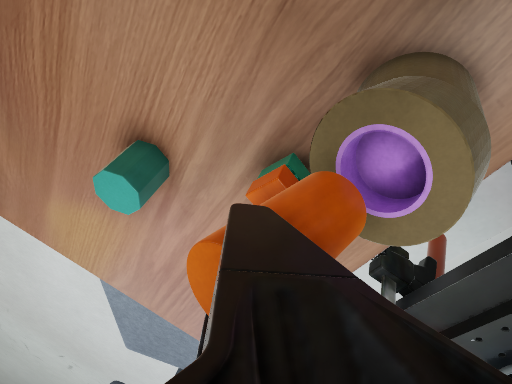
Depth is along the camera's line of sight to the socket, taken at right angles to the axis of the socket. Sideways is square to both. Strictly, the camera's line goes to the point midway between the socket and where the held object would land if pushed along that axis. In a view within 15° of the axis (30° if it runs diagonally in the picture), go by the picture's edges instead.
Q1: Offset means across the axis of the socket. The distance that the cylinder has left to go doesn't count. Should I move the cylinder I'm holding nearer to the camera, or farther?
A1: I should move it nearer.
